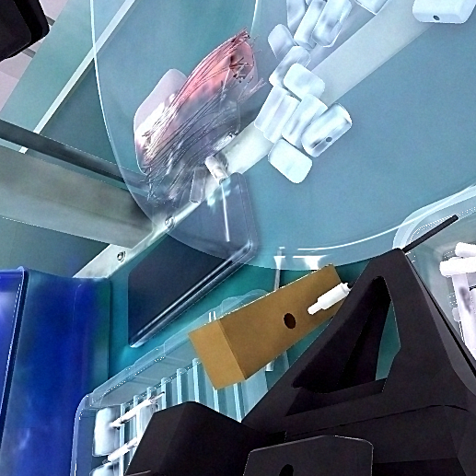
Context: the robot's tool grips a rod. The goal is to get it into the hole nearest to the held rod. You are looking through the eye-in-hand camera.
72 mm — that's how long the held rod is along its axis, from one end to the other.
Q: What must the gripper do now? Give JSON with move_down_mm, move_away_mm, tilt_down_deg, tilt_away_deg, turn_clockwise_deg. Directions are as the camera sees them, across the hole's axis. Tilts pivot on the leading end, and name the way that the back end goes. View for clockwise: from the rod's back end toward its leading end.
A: {"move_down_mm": 0.5, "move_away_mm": -5.9, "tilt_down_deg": 9, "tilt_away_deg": -10, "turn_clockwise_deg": 0}
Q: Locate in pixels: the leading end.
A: [309, 311]
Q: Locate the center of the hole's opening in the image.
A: [289, 321]
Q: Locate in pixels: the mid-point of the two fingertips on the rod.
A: [388, 257]
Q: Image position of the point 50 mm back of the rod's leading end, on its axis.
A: [408, 248]
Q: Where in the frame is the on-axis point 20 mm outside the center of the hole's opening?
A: [326, 306]
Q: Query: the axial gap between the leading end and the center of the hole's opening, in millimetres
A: 6.9 mm
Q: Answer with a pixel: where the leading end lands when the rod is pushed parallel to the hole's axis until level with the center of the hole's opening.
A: [298, 316]
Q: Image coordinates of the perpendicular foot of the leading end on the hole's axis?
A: [301, 316]
